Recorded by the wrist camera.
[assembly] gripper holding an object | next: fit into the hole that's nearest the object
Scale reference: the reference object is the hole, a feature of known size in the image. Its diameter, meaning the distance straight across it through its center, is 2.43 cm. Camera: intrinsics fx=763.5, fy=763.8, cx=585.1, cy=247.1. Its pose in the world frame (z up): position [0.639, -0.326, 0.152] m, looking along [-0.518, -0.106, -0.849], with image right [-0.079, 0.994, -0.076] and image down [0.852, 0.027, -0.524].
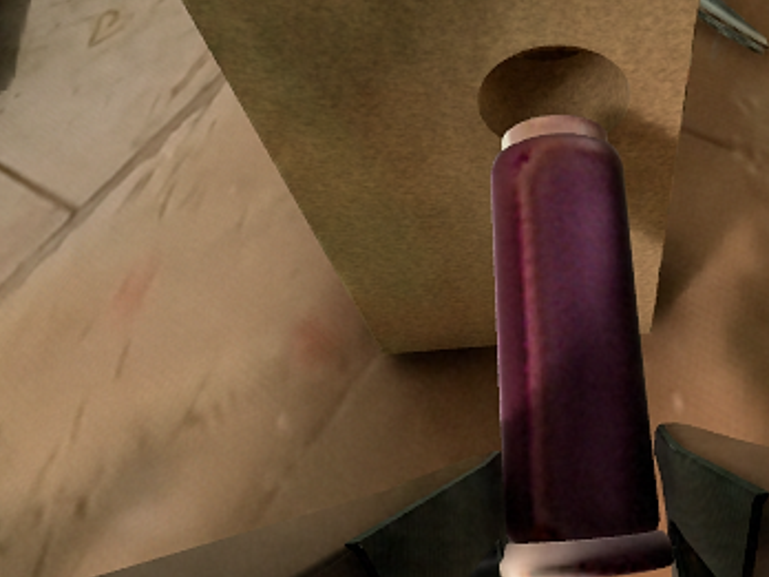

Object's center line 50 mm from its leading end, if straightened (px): [580, 462]
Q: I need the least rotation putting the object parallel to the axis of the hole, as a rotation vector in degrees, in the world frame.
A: [2, -14, 1]
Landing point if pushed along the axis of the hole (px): [551, 101]
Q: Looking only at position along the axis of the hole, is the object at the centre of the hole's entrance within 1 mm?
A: No
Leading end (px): [554, 138]
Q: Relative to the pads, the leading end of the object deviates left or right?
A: Right
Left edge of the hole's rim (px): [478, 108]
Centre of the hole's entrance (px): [554, 102]
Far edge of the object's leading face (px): [556, 160]
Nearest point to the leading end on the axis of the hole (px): [557, 139]
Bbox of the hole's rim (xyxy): [477, 45, 630, 150]
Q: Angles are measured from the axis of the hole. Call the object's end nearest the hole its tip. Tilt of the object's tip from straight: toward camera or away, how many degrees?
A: Toward, 14°
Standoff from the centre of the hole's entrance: 7.7 mm
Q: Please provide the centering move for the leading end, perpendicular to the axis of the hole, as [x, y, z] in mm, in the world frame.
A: [-0.1, 0.4, -0.4]
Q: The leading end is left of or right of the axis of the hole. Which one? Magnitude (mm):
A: Left, 0.5 mm
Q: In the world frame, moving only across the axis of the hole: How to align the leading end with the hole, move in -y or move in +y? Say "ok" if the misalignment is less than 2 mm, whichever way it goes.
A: ok
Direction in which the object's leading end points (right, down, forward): [-0.08, -0.95, 0.31]
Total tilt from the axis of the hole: 14°
